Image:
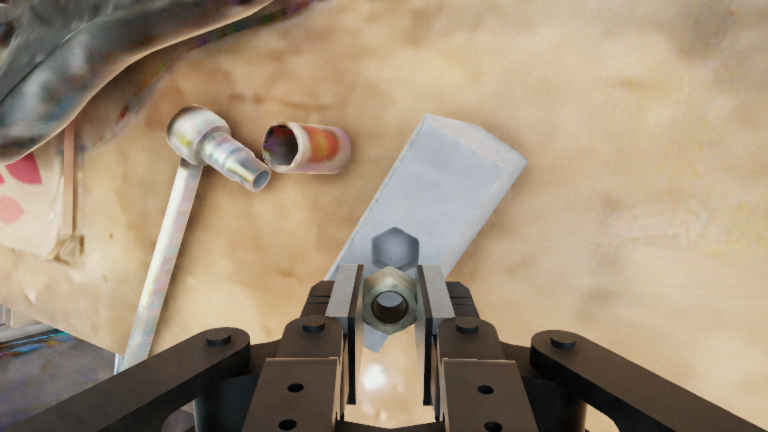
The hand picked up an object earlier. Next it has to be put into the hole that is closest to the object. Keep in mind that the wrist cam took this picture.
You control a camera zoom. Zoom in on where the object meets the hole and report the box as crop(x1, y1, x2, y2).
crop(310, 180, 480, 350)
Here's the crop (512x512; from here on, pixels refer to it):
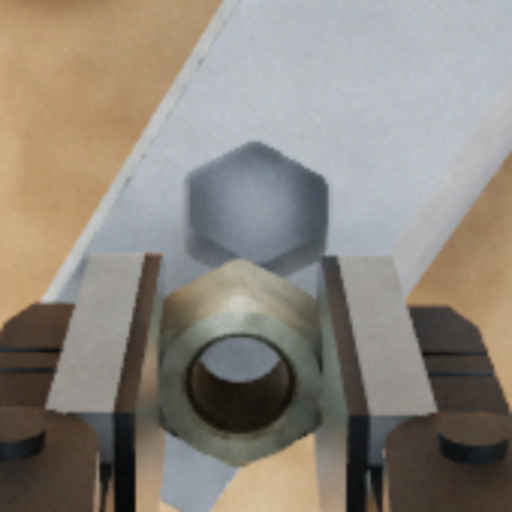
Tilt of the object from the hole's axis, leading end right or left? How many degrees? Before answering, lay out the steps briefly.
Leading end at (239, 337)
10 mm back along its center line: (239, 382)
If it were straight, that would be at (231, 391)
The difference has a component of 6.6 px right
At about 11.15 px/mm, that's 6.6 / 11.15 = 0.6 mm
Its back end leans asin(0.6 / 10) = 3° that way, so its leading end points left
So: Left, 3 deg
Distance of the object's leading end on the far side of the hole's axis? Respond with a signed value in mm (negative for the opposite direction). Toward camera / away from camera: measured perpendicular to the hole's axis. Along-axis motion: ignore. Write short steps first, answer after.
Leading end at (239, 337), hole at (254, 217)
Gap along the axis ≈ 24.3 mm
Pushed straight in, it lands at (254, 230)
Its miss has a component of 13.5 px to the far side
Scale that way ≈ 8.37 px/mm
Offset = 13.5 / 8.37 = 1.6 mm
So: 1.6
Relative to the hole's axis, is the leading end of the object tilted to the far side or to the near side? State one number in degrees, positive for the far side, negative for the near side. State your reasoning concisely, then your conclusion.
Leading end at (239, 337)
10 mm back along its center line: (239, 382)
If it were straight, that would be at (231, 391)
The difference has a component of 9.4 px to the near side
At about 9.74 px/mm, that's 9.4 / 9.74 = 1.0 mm
Its back end leans asin(1.0 / 10) = 6° that way, so its leading end points to the far side
So: 6
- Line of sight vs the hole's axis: 25 deg
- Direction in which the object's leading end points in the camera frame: [0.01, -0.27, 0.96]
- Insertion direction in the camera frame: [0.08, -0.35, 0.93]
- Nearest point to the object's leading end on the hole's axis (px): (239, 322)
